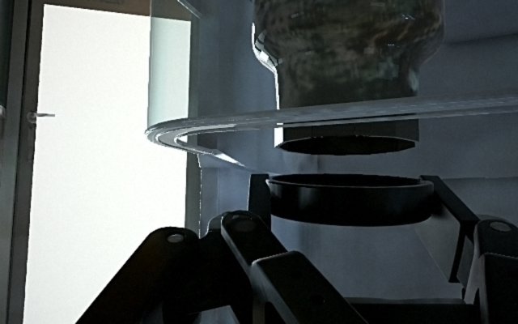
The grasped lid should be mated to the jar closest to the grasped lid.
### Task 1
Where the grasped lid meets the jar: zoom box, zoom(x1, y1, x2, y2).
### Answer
zoom(250, 60, 490, 300)
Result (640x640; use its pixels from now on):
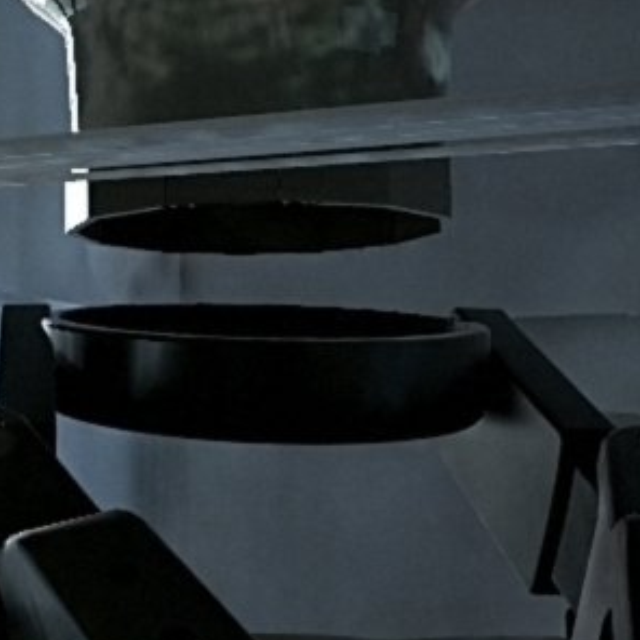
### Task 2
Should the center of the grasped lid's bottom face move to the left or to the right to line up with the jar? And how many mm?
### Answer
0 mm
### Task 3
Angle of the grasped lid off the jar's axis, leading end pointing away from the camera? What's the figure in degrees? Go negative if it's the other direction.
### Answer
-8
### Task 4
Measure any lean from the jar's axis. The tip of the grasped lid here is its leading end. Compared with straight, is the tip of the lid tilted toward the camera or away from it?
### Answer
The tip is tilted 8° toward the camera.
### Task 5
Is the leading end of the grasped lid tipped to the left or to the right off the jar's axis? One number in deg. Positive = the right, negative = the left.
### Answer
1
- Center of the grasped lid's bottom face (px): [256, 318]
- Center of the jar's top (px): [255, 234]
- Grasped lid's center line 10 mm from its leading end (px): [255, 391]
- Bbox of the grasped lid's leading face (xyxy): [39, 302, 490, 341]
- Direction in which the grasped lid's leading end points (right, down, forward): [0.01, -1.00, -0.05]
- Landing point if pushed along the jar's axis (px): [256, 231]
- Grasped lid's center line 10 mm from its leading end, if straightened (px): [256, 392]
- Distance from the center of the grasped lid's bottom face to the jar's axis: 3 mm
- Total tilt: 9 degrees
